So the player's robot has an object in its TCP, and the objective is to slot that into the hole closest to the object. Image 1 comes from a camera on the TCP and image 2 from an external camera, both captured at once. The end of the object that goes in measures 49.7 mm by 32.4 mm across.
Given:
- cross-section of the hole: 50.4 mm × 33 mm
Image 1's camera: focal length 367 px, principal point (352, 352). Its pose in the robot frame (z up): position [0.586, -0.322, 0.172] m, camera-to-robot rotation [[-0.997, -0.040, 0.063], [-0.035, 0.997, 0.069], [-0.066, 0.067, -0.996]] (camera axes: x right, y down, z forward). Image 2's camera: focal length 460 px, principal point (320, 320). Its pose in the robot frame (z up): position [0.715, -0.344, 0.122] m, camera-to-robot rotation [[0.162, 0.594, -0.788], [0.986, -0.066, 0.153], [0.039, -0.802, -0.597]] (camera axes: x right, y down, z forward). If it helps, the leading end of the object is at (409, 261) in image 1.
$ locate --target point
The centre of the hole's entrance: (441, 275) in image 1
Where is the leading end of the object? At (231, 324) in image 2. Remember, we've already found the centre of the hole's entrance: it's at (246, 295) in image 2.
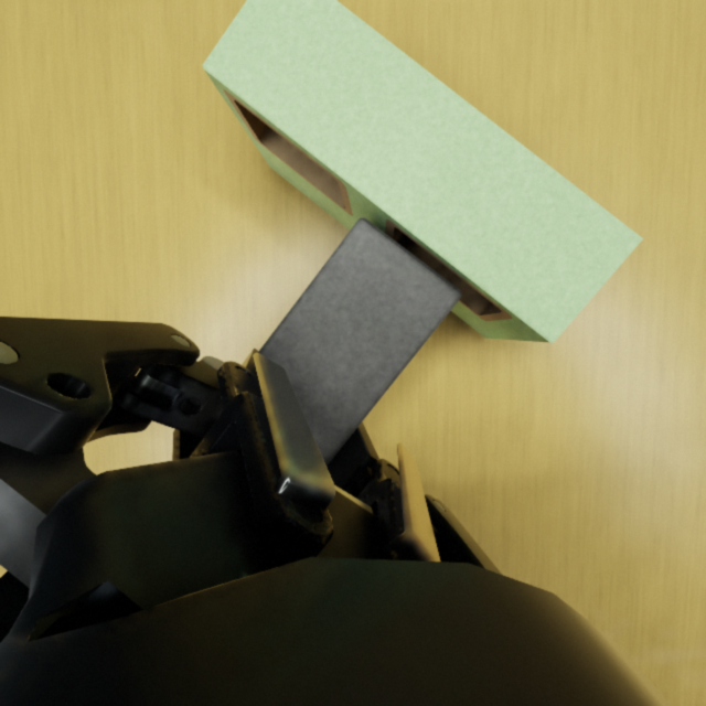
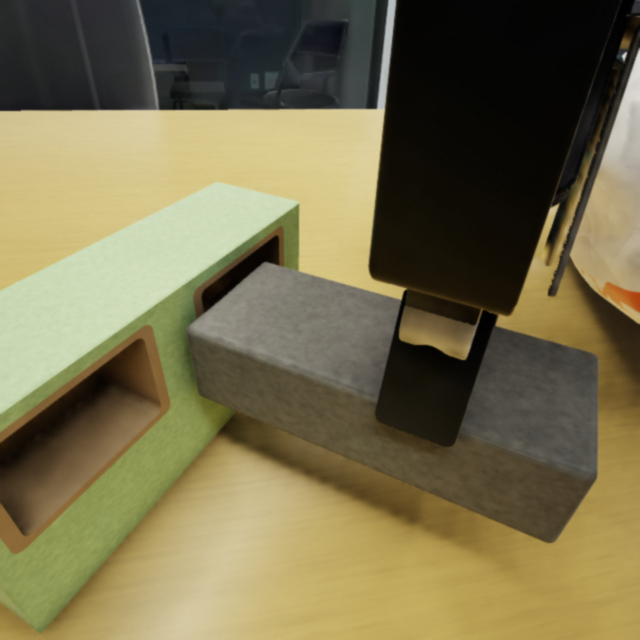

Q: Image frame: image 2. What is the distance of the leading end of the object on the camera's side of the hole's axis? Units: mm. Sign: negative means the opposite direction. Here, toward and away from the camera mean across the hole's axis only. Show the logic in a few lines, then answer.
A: Image 2: leading end at (231, 324), hole at (246, 295)
Image 1: leading end at (409, 261), hole at (441, 275)
Let g be the gap along the axis, d the offset away from image 2's camera, and s the offset downward in image 2
s ≈ 12.5 mm
In image 2 it looks -1.8 mm out along the axis: 0.87 g + 0.5 d - 0.02 s = -1.8
In image 1 it looks -14.1 mm across the axis (right is positive): 0.71 d - 0.7 s = -14.1
Solving: g = 2.5 mm, d = -7.5 mm
Answer: 7.5

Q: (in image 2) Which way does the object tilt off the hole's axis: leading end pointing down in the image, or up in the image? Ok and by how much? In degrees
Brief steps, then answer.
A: Leading end at (231, 324)
50 mm back along its center line: (353, 366)
If it were straight, that would be at (352, 369)
The difference has a component of 3.0 px up in the image
At about 2.93 px/mm, that's 3.0 / 2.93 = 1.0 mm
Its rear end leans asin(1.0 / 50) = 1° that way, so its leading end points down in the image
Answer: 1° down
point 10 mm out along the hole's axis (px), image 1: (425, 295)
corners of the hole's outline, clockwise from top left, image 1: (394, 225), (503, 312), (479, 315), (391, 246)
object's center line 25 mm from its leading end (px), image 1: (373, 308)
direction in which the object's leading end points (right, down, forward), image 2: [-0.90, -0.28, 0.34]
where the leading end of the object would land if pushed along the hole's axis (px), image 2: (226, 322)
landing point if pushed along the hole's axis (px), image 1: (413, 256)
